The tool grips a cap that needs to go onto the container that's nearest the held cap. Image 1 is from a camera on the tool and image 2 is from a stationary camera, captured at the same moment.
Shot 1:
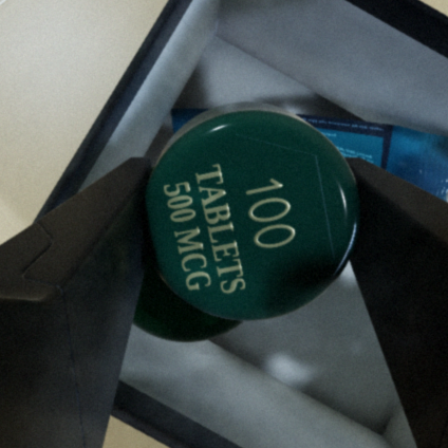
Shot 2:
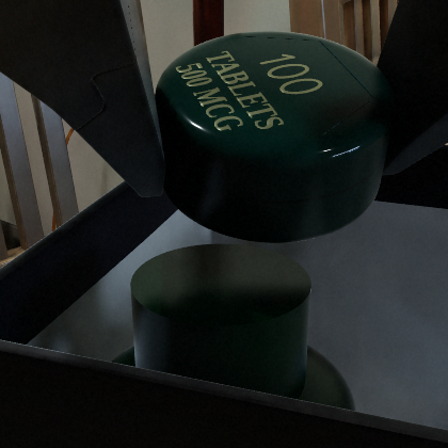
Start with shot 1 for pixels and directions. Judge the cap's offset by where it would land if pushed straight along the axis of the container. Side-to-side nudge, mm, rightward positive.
-11.3 mm
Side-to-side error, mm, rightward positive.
11.3 mm
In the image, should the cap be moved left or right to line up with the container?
Left
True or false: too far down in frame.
False
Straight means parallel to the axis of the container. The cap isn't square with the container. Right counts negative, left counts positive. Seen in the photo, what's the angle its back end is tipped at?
2.1°
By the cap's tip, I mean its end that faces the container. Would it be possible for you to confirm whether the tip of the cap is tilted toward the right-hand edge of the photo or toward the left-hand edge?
It is tilted toward the right-hand edge.
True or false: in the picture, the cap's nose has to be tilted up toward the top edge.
False
